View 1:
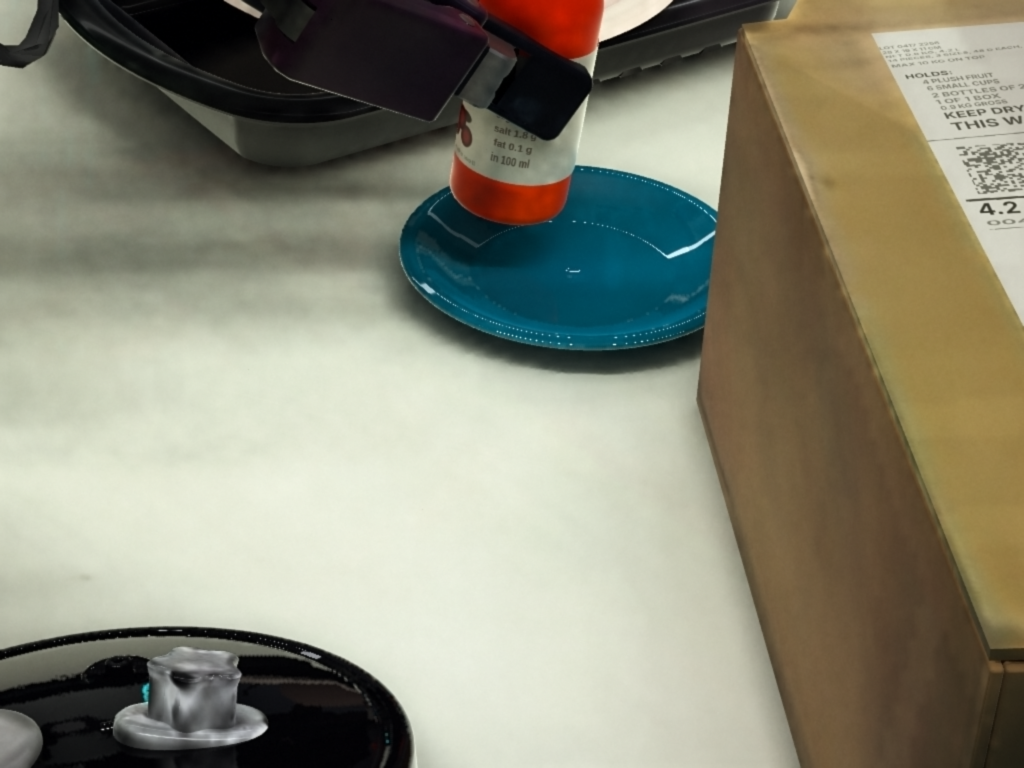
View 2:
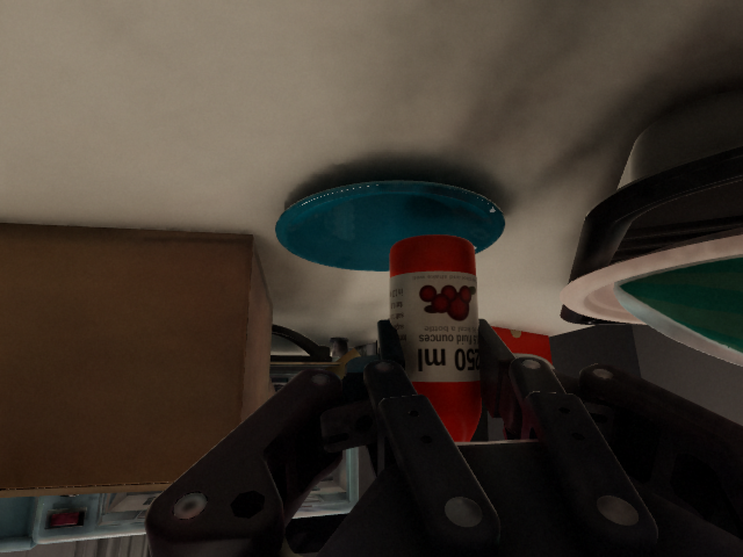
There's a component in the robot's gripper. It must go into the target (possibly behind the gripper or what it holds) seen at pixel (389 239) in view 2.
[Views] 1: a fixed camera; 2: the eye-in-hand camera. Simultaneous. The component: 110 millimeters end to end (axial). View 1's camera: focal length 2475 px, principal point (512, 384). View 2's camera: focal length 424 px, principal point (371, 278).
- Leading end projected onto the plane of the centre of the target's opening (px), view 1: (505, 224)
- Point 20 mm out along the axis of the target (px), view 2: (390, 283)
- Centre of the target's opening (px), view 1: (574, 248)
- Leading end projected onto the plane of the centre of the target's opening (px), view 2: (430, 225)
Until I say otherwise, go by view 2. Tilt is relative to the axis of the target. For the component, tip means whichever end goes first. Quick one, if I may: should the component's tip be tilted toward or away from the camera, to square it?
Away
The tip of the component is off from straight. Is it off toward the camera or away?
toward
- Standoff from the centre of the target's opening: 8.0 mm
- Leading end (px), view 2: (431, 243)
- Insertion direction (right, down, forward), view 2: [-0.01, -0.96, 0.28]
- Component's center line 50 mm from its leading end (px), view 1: (535, 40)
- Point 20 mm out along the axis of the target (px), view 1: (579, 186)
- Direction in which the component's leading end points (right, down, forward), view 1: [-0.16, 0.83, 0.54]
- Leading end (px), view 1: (506, 200)
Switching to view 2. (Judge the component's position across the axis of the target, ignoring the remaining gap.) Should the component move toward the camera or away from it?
away
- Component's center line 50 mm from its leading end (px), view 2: (434, 371)
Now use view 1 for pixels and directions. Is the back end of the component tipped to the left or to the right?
right
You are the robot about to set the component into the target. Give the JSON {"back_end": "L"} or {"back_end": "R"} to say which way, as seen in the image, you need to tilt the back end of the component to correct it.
{"back_end": "L"}
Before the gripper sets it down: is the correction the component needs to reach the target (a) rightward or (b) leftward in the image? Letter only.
a
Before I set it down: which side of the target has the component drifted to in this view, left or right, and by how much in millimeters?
Left, 20.0 millimeters
